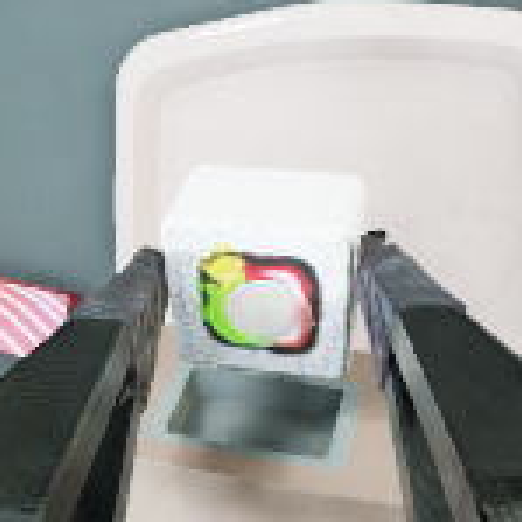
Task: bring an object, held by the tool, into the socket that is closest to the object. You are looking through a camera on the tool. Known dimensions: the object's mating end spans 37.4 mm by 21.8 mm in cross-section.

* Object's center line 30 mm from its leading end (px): (268, 229)

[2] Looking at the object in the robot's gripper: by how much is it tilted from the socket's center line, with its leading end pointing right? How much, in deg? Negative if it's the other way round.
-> 0

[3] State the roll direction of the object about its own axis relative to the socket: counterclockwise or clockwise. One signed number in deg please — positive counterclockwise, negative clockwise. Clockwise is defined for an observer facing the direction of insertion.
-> 2
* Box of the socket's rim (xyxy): [163, 365, 344, 460]
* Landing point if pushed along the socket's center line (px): (270, 414)
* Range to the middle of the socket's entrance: 19.3 cm
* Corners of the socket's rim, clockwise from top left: (193, 365), (344, 388), (326, 460), (163, 432)
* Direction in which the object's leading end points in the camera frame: [0.07, 0.81, 0.58]
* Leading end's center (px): (269, 343)

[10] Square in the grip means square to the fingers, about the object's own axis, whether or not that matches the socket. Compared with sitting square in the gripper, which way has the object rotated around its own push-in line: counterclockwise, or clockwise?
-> It has rotated clockwise, by 11 degrees.
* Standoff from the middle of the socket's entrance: 23.2 mm
